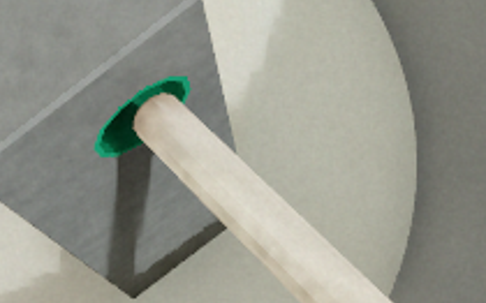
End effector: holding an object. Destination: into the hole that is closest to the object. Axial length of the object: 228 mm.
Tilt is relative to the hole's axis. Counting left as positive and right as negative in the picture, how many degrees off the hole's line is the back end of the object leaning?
-5°
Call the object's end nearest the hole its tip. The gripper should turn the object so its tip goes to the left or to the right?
So the tip goes to the right.
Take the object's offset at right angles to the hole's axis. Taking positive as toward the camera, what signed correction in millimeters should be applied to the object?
-3.8 mm
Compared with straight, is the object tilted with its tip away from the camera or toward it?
It's tilted with its tip away from the camera.
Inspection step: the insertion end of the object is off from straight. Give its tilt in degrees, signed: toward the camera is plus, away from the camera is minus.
-14°
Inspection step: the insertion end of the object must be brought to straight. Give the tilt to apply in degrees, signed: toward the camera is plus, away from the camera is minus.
14°
